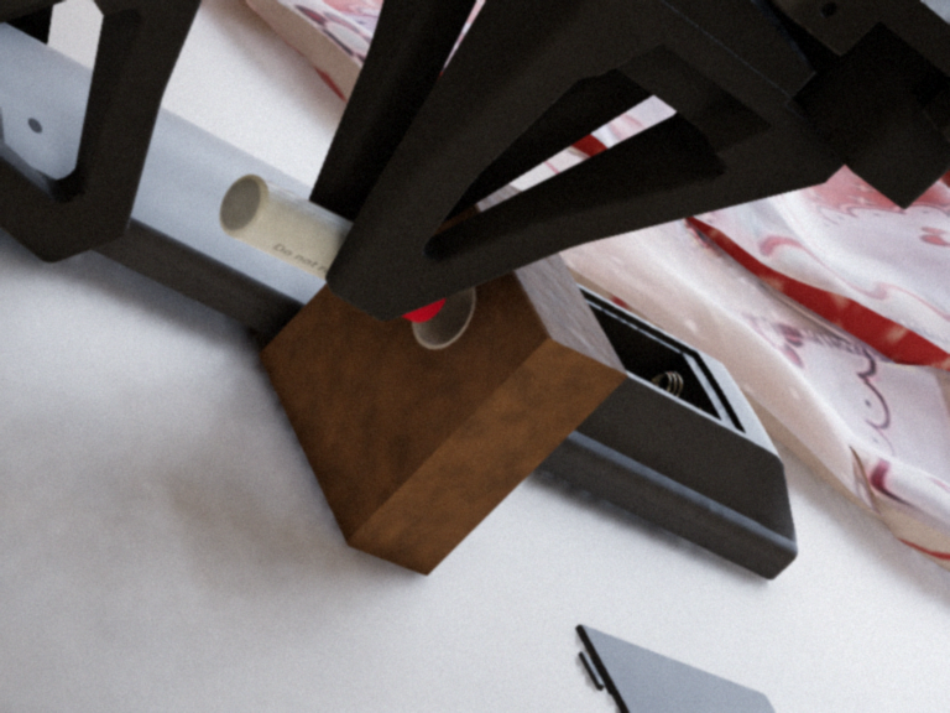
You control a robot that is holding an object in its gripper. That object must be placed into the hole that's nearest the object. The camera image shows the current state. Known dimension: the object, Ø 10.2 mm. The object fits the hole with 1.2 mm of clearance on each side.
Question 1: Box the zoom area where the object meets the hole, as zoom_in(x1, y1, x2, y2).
zoom_in(290, 150, 560, 420)
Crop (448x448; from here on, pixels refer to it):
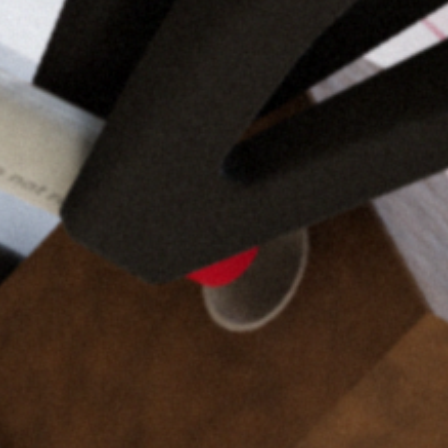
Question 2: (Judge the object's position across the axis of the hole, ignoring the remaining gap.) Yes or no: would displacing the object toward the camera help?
No
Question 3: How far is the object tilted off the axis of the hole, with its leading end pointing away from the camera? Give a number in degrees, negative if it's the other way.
0
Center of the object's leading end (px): [235, 242]
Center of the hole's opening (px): [254, 263]
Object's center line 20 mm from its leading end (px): [96, 175]
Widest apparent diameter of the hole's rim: 128 px
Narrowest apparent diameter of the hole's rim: 86 px
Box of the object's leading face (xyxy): [197, 194, 273, 290]
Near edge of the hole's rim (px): [294, 281]
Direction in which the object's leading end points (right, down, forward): [0.65, 0.30, 0.69]
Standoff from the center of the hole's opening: 4.7 mm
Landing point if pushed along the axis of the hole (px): [267, 257]
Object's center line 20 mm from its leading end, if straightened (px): [95, 176]
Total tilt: 1°
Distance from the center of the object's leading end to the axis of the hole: 1.7 mm
